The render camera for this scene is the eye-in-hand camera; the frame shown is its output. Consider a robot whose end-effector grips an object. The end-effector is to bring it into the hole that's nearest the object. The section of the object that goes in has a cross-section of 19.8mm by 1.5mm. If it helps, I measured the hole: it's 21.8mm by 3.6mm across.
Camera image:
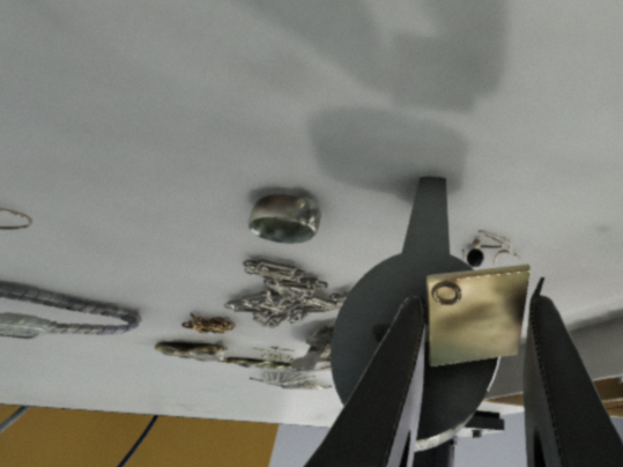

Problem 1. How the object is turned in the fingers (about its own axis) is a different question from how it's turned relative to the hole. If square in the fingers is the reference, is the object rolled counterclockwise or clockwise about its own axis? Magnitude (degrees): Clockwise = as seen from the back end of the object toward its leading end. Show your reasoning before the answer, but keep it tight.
Across its leading end, its midline runs from (430, 365) to (517, 351)
Square in the fingers, that would run from (431, 357) to (518, 359)
So it's rolled about 10° counterclockwise
Answer: counterclockwise, 10°
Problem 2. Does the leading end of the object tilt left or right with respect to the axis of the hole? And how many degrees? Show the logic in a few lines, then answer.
Leading end at (474, 358)
20 mm back along its center line: (473, 304)
If it were straight, that would be at (484, 334)
The difference has a component of 11.3 px left
At about 5.34 px/mm, that's 11.3 / 5.34 = 2.1 mm
Its back end leans asin(2.1 / 20) = 6° that way, so its leading end points right
Answer: right, 6°
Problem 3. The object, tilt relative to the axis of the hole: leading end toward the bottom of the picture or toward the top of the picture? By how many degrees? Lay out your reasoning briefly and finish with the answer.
Leading end at (474, 358)
20 mm back along its center line: (473, 304)
If it were straight, that would be at (484, 334)
The difference has a component of 31.2 px toward the top of the picture
At about 5.98 px/mm, that's 31.2 / 5.98 = 5.2 mm
Its back end leans asin(5.2 / 20) = 15° that way, so its leading end points toward the bottom of the picture
Answer: down, 15°
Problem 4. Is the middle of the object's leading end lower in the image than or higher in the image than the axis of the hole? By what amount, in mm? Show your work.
Leading end at (474, 358), hole at (418, 333)
Gap along the axis ≈ 7.3 mm
Pushed straight in, it lands at (471, 365)
Its miss has a component of 30.6 px toward the bottom of the picture
Scale that way ≈ 5.1 px/mm
Offset = 30.6 / 5.1 = 6.0 mm
Answer: lower, 6.0 mm
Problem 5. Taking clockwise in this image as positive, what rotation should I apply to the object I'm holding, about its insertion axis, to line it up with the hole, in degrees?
+7°
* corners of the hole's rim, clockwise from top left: (372, 323), (465, 325), (465, 343), (369, 341)
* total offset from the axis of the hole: 13.9 mm
